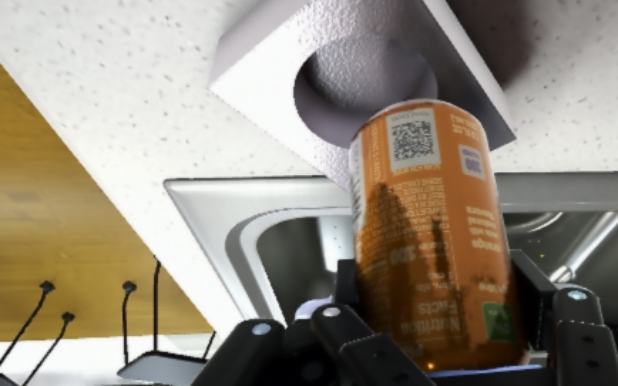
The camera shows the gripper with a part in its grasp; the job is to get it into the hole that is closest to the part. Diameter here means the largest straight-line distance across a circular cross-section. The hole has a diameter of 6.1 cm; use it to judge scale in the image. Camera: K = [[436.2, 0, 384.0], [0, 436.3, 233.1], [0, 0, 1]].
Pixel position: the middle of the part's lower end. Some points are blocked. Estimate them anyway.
(415, 134)
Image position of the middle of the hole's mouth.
(366, 100)
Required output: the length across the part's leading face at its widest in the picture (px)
111 px
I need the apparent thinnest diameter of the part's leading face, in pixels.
66 px
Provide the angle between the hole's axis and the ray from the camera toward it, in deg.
40°
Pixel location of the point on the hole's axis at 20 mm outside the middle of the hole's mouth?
(367, 134)
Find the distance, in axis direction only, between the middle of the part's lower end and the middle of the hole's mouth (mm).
13 mm
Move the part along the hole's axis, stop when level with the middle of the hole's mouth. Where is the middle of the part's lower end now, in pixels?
(412, 113)
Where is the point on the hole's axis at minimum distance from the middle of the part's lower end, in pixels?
(366, 122)
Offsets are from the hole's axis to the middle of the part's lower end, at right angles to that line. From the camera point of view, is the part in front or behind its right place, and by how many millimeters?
Behind, 9 mm
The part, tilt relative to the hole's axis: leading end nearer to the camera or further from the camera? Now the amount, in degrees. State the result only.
nearer, 9°
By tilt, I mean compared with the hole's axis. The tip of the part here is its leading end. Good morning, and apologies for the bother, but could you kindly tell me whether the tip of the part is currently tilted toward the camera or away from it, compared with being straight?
Toward
